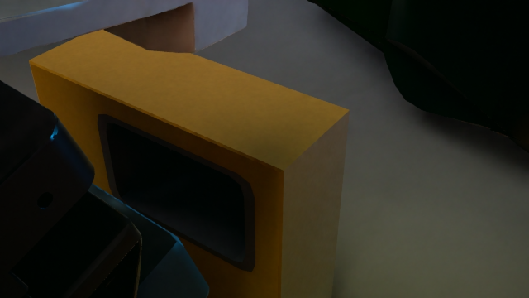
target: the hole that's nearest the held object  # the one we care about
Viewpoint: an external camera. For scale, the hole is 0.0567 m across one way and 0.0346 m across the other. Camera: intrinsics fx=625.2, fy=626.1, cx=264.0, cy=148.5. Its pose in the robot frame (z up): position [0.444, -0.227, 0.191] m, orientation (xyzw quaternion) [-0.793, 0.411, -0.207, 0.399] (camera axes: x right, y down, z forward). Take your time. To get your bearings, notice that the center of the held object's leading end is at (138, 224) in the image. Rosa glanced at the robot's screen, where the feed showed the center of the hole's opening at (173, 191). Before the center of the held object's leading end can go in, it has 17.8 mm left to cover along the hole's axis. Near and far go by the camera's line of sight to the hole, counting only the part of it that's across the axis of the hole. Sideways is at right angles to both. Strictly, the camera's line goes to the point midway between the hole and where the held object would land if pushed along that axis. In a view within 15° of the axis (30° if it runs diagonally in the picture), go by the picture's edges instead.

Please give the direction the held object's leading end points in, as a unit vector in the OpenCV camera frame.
[0.60, -0.69, 0.40]

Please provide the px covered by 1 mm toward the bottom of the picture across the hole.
3.1

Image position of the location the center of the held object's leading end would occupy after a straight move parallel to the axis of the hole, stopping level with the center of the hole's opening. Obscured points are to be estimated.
(178, 192)

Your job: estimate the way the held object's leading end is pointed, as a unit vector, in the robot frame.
[0.95, -0.07, 0.32]

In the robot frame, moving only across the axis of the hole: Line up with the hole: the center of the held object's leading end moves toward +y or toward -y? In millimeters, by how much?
+y, 1.9 mm

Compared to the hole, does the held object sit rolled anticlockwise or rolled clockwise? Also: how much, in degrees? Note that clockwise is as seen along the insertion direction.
Anticlockwise, 2 deg

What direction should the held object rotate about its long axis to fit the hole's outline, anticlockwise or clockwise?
Clockwise

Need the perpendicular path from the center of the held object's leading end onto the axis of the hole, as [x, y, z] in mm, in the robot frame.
[0.0, 1.9, -0.6]

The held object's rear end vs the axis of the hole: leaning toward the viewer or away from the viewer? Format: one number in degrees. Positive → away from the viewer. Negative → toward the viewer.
17

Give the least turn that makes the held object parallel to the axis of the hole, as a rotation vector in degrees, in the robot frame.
[0, 19, 4]

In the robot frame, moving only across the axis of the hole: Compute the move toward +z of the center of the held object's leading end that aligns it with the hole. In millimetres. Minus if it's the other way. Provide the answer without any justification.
-0.6

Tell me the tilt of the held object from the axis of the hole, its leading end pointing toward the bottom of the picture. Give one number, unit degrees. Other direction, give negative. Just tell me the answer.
-9

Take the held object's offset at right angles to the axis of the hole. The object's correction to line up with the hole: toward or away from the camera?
Away

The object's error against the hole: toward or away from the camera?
Toward
